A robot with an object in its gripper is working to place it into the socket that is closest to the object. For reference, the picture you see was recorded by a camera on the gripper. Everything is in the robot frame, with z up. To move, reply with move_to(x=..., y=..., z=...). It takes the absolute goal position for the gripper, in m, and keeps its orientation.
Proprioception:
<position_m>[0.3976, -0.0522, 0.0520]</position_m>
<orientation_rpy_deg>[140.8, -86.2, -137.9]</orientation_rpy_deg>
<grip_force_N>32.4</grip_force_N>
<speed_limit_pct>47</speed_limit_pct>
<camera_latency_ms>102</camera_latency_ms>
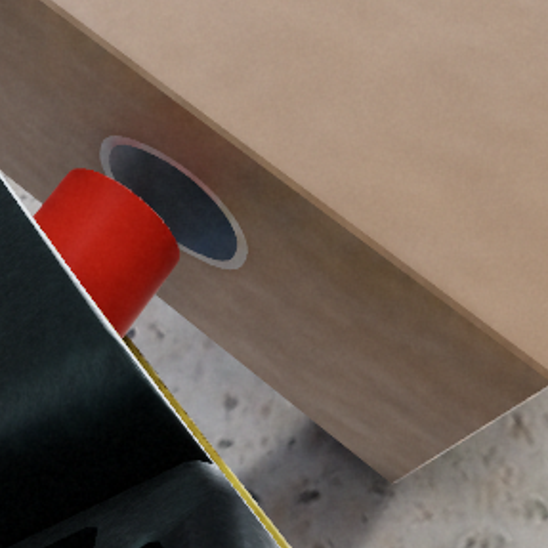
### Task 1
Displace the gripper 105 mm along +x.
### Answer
move_to(x=0.5026, y=-0.0522, z=0.0520)
